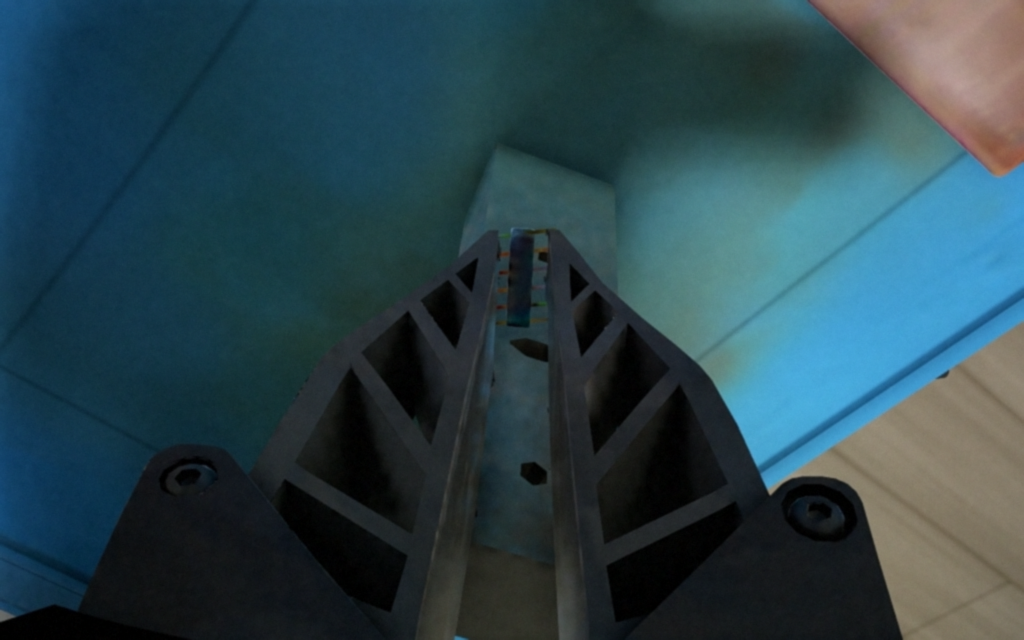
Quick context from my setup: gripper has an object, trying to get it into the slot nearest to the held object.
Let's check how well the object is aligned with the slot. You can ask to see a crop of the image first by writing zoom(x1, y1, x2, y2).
zoom(420, 160, 640, 380)
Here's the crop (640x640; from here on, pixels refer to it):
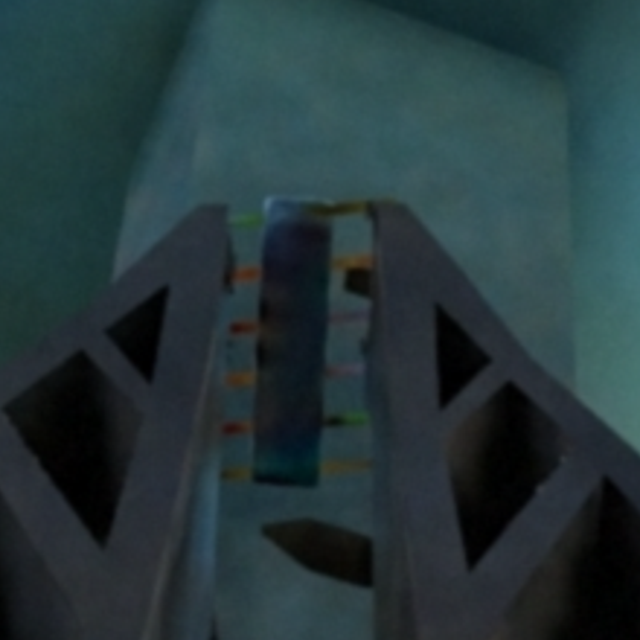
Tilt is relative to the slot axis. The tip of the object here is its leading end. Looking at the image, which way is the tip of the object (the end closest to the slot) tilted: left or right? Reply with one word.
right
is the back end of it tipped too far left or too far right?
left
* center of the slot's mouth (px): [352, 557]
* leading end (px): [296, 484]
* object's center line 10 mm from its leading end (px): [306, 323]
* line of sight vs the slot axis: 53°
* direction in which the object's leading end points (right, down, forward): [-0.04, 0.78, 0.62]
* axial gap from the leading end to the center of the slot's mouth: 3.0 mm
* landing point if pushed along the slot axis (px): [275, 526]
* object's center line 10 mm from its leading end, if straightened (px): [370, 335]
